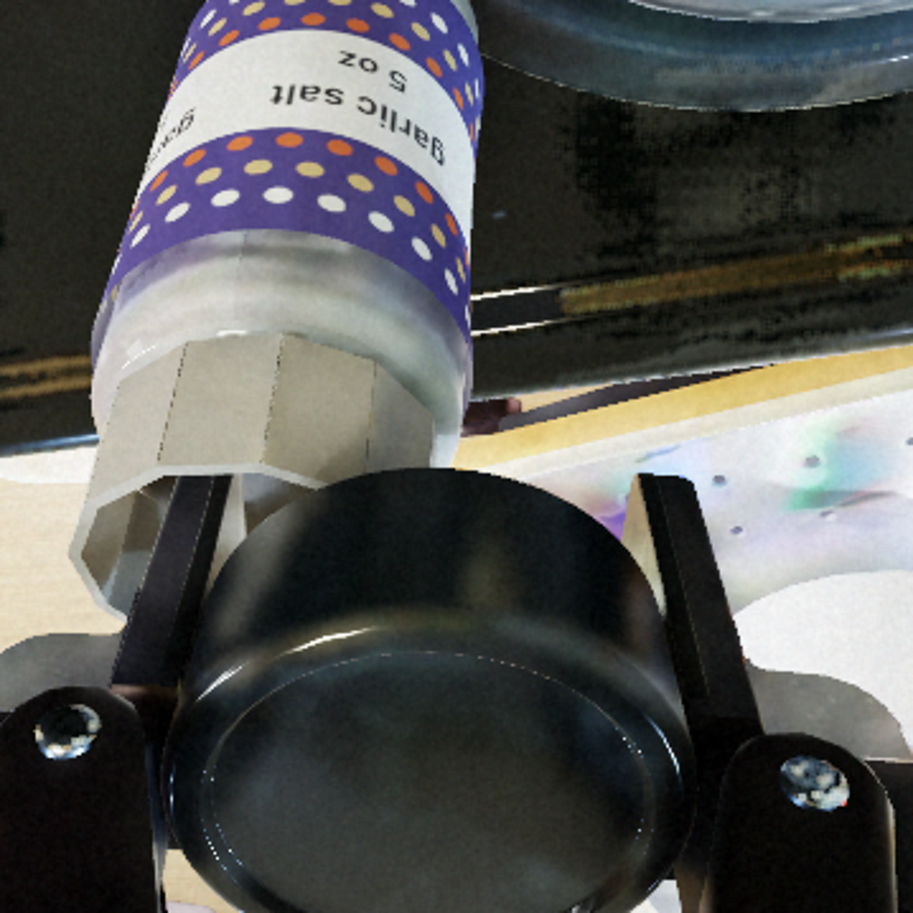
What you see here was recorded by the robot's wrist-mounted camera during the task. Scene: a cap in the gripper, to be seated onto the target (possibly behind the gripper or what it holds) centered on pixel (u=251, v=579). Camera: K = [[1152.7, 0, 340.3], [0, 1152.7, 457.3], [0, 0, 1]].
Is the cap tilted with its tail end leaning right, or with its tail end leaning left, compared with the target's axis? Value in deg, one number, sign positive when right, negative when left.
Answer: -1
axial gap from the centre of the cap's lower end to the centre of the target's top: 9 mm
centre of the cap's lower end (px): [433, 649]
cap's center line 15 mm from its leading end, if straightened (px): [427, 794]
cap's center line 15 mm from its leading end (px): [429, 765]

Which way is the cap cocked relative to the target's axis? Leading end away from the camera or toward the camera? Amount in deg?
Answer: away, 18°

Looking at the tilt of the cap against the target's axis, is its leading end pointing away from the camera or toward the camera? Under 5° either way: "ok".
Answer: away
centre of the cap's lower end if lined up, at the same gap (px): [240, 649]

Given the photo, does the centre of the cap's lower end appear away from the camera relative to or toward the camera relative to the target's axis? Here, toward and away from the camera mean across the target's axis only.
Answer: toward

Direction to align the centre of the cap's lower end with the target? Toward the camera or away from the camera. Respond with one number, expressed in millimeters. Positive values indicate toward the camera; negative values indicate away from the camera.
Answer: -4
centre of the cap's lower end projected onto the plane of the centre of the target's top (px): [436, 577]
